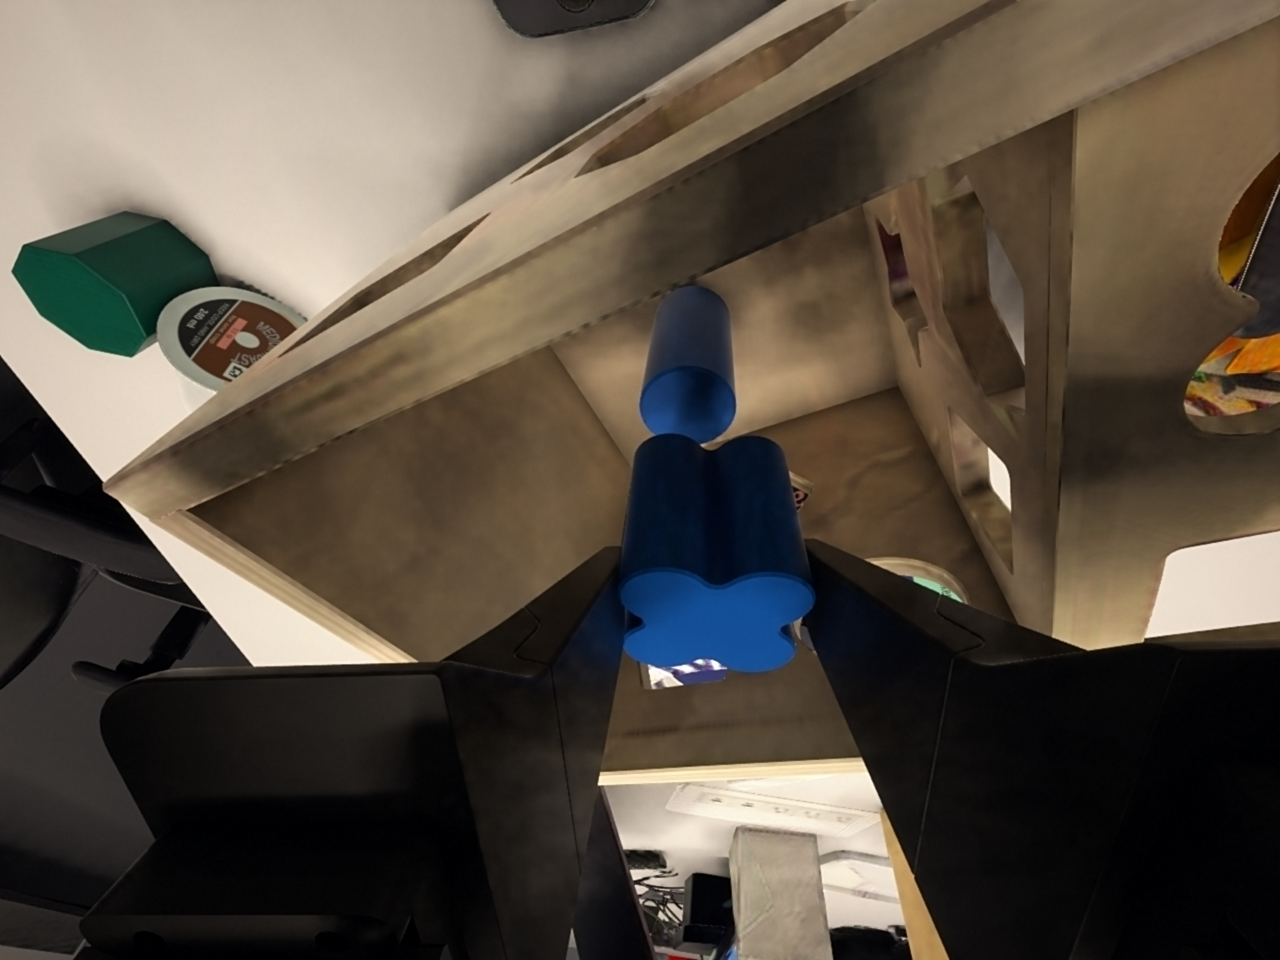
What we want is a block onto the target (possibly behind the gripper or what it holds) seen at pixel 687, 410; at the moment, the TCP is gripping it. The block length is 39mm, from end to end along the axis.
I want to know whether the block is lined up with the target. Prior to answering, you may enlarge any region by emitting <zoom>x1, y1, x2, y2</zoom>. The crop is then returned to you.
<zoom>480, 330, 860, 710</zoom>
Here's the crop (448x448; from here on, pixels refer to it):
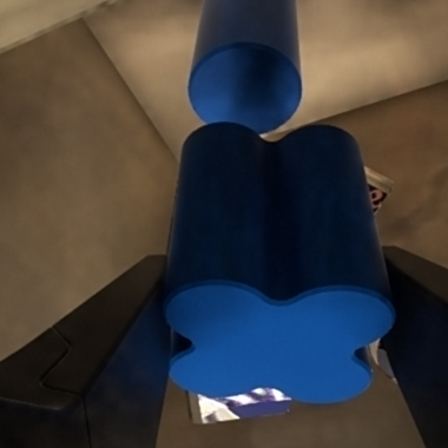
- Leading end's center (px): (266, 187)
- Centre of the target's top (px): (244, 94)
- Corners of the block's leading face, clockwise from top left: (180, 118), (368, 123), (339, 245), (184, 239)
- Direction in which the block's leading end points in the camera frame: [0.07, -0.68, 0.73]
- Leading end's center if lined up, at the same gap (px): (240, 178)
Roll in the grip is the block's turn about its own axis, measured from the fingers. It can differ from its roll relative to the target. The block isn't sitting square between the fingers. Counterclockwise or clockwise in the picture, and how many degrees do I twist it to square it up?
Counterclockwise, 2.7°
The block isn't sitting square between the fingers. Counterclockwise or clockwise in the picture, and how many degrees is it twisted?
Clockwise, 2.7°
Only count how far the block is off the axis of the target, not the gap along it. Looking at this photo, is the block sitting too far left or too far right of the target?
It's sitting too far right.
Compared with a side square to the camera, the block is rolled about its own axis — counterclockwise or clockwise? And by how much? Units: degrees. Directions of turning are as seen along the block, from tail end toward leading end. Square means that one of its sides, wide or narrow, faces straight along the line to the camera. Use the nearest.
Clockwise, 5.4 deg
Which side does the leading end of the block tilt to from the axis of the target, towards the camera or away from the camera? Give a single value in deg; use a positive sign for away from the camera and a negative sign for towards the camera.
-0.2
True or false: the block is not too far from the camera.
False
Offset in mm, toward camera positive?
-2.5 mm
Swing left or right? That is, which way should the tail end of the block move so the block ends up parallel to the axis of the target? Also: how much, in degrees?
Left, 1.6 deg
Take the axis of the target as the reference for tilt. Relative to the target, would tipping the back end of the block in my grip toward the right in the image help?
No
